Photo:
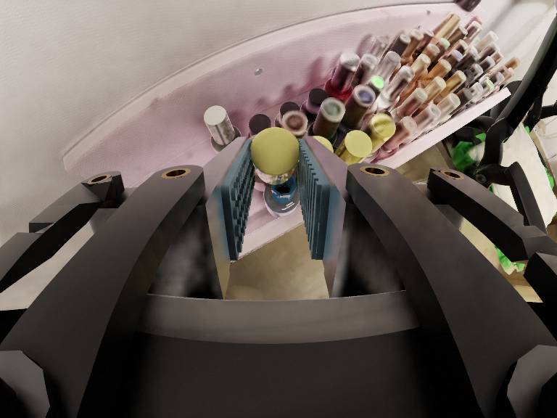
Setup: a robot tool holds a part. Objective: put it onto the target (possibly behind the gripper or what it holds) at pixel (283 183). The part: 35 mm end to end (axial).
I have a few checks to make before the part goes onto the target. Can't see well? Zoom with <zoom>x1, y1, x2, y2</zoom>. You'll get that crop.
<zoom>220, 110, 320, 210</zoom>
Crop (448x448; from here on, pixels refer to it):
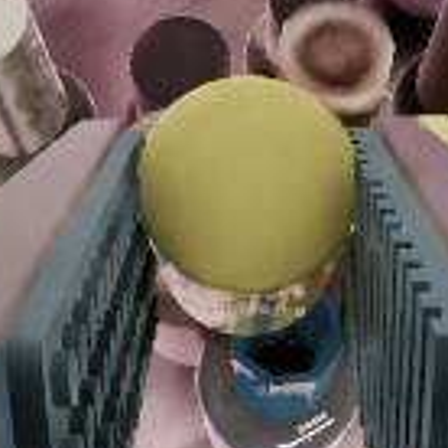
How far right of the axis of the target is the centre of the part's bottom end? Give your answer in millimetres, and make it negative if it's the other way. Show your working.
Lower end at (246, 250), target at (286, 330)
Gap along the axis ≈ 19.5 mm
Pushed straight on, it lands at (247, 292)
Its miss has a component of 38.9 px left
Scale that way ≈ 7.21 px/mm
Offset = 38.9 / 7.21 = 5.4 mm
Answer: -5.4
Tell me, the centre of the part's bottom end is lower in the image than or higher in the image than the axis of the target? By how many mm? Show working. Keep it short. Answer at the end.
Lower end at (246, 250), target at (286, 330)
Gap along the axis ≈ 19.5 mm
Pushed straight on, it lands at (247, 292)
Its miss has a component of 37.9 px up in the image
Scale that way ≈ 7.02 px/mm
Offset = 37.9 / 7.02 = 5.4 mm
Answer: higher, 5.4 mm
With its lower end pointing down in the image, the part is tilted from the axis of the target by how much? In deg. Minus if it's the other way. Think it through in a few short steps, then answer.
Lower end at (246, 250)
30 mm back along its center line: (248, 193)
If it were straight, that would be at (245, 156)
The difference has a component of 36.5 px down in the image
At about 9.77 px/mm, that's 36.5 / 9.77 = 3.7 mm
Its rear end leans asin(3.7 / 30) = 7° that way, so its lower end points up in the image
Answer: -7
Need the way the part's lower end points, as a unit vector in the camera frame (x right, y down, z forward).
[-0.02, 0.00, 1.00]
